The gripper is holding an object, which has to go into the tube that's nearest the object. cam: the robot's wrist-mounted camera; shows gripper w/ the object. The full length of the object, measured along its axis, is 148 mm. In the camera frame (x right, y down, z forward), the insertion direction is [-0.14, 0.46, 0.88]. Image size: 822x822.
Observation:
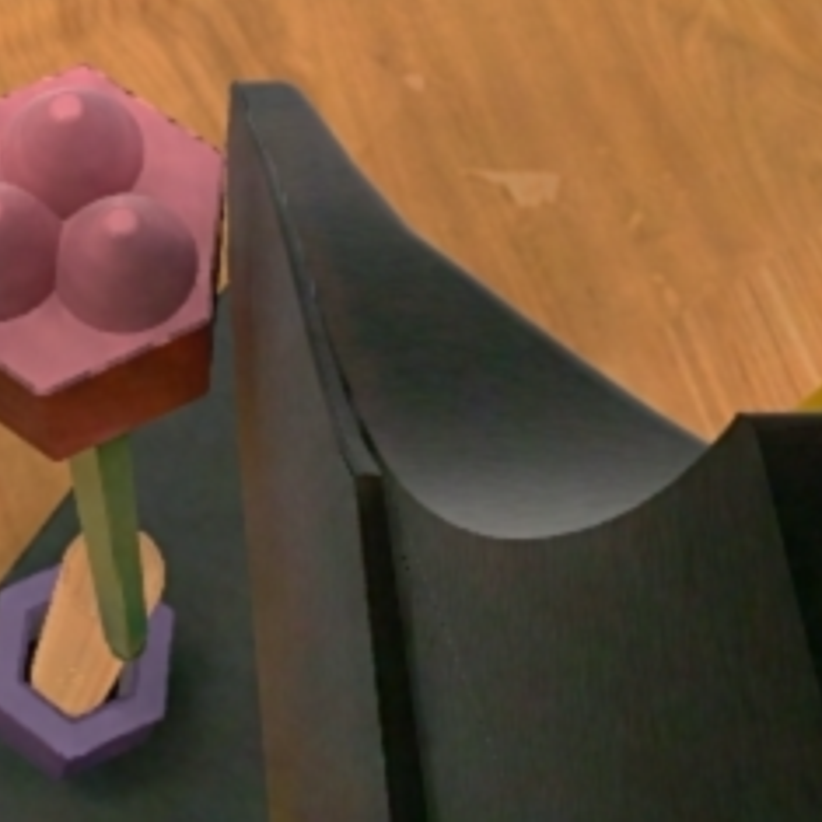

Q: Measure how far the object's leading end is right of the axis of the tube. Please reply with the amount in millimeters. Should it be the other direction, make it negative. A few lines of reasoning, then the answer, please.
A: Bottom at (128,645), tube at (113,573)
Gap along the axis ≈ 2.1 mm
Pushed straight in, it lands at (126,648)
Its miss has a component of 14.9 px right
Scale that way ≈ 8.17 px/mm
Offset = 14.9 / 8.17 = 1.8 mm
Answer: +1.8
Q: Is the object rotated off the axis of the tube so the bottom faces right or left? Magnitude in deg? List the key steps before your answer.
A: Bottom at (128,645)
50 mm back along its center line: (114,552)
If it were straight, that would be at (176,552)
The difference has a component of 62.3 px left
At about 10.02 px/mm, that's 62.3 / 10.02 = 6.2 mm
Its rear end leans asin(6.2 / 50) = 7° that way, so its bottom points right
Answer: Right, 7 degrees
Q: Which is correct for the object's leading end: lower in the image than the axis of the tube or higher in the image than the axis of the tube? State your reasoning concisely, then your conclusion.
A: Bottom at (128,645), tube at (113,573)
Gap along the axis ≈ 2.1 mm
Pushed straight in, it lands at (126,648)
Its miss has a component of 74.6 px down in the image
Scale that way ≈ 8.39 px/mm
Offset = 74.6 / 8.39 = 8.9 mm
Answer: Lower
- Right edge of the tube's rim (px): (156,574)
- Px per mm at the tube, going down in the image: 8.3
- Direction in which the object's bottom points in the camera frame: [-0.01, 0.46, 0.89]
